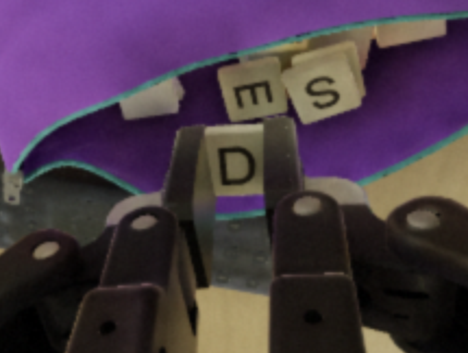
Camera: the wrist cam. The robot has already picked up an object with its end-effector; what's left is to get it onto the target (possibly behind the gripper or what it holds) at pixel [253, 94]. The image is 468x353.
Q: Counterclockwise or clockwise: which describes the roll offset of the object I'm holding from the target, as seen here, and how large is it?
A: Clockwise, 9°.
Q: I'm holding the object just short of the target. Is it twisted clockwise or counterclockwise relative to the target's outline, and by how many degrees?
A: Clockwise, 9 degrees.
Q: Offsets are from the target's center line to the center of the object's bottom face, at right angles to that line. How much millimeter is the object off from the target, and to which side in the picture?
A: 4.7 mm to the left
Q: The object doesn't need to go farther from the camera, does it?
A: Yes, it does.
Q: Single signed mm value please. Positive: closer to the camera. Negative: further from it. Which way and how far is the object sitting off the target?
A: 2.9
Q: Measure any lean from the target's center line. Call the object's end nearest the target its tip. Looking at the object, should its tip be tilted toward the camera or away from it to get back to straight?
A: toward
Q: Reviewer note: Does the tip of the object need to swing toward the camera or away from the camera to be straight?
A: The tip needs to swing 10° toward the camera.
